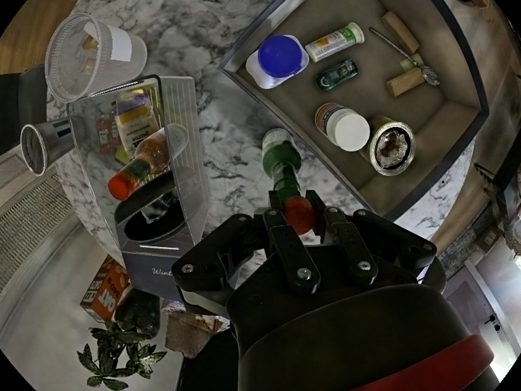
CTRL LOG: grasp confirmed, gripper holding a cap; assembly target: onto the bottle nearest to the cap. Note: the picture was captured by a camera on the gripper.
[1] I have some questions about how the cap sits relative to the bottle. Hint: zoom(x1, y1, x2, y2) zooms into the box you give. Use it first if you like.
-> zoom(250, 140, 350, 240)
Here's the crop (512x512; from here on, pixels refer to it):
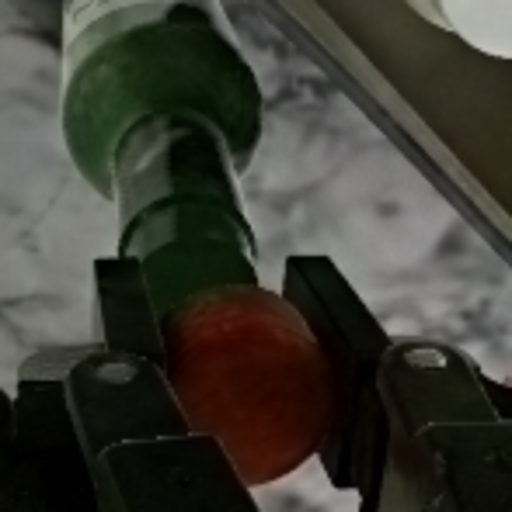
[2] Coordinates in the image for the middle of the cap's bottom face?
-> (228, 362)
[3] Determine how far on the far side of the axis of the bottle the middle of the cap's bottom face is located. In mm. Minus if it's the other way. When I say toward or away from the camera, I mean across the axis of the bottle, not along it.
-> -4.2
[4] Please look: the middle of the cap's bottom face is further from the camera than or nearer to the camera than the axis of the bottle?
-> Nearer
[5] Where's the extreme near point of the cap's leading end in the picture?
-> (212, 285)
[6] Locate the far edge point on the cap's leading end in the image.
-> (241, 434)
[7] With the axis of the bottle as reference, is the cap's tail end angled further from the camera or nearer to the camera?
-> Nearer
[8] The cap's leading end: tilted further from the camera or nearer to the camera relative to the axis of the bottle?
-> Further
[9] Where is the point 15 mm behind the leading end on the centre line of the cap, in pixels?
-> (249, 412)
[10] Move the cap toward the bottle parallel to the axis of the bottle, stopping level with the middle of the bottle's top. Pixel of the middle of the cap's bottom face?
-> (208, 270)
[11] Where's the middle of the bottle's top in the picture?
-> (194, 294)
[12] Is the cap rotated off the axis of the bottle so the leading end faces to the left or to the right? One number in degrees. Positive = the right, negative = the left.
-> -6
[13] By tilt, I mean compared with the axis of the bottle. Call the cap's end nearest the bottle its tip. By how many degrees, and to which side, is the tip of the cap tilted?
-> 6° to the left
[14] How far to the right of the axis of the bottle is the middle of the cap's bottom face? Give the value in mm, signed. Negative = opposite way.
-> 3.3
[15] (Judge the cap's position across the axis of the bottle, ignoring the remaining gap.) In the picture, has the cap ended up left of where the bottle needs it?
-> No
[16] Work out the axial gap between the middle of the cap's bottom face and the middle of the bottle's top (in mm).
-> 27.5 mm
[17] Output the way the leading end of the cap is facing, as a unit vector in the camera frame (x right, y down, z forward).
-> [-0.05, -0.39, 0.92]
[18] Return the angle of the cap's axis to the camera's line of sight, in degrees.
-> 30 deg
